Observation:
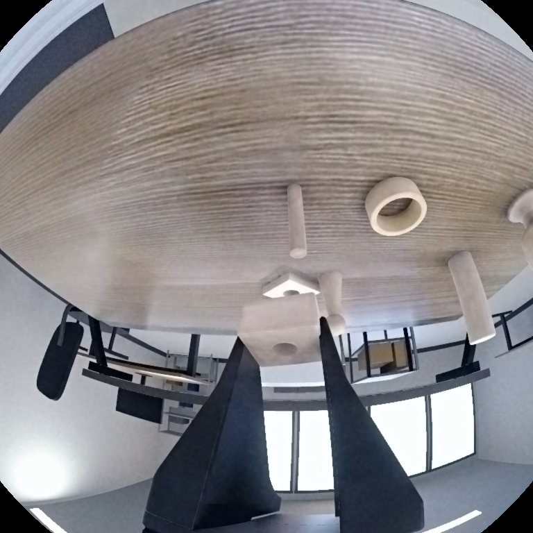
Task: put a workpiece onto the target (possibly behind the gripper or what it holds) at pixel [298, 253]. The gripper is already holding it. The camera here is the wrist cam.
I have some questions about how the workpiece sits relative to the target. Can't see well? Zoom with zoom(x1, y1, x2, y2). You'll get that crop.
zoom(200, 210, 370, 380)
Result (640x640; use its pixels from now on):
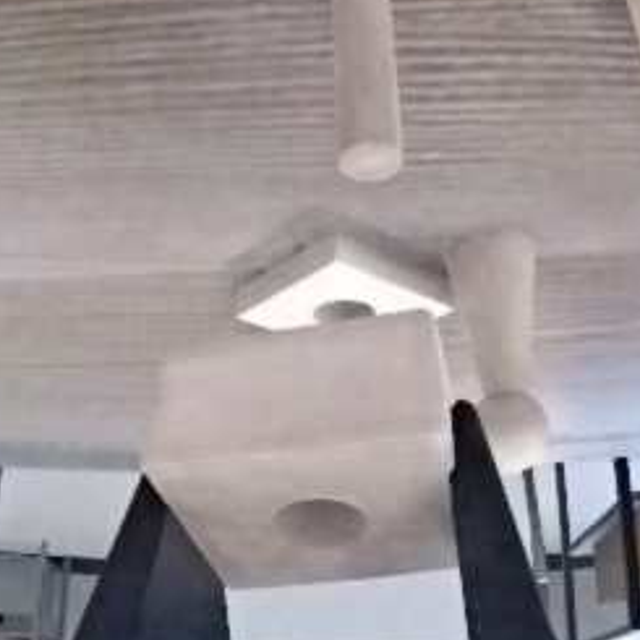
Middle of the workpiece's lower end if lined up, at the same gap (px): [379, 398]
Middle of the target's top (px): [370, 164]
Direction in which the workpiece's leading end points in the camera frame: [0.07, -0.64, 0.76]
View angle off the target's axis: 54.6°
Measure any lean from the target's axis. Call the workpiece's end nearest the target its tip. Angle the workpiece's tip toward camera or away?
toward
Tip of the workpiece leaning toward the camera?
No
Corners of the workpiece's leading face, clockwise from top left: [155, 346], [433, 301], [466, 457], [235, 486]
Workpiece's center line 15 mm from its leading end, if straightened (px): [321, 535]
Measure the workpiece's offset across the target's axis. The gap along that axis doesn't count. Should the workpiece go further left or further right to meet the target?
right
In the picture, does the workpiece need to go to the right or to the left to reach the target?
It needs to go to the right.
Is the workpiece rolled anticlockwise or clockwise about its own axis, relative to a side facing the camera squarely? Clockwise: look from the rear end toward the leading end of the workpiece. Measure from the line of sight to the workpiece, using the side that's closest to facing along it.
Anticlockwise
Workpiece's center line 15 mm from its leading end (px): [320, 520]
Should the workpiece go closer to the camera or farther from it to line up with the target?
Closer
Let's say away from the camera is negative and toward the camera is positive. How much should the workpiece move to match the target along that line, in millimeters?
+2.5 mm
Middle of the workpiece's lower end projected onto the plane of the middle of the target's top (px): [320, 176]
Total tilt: 17.7°
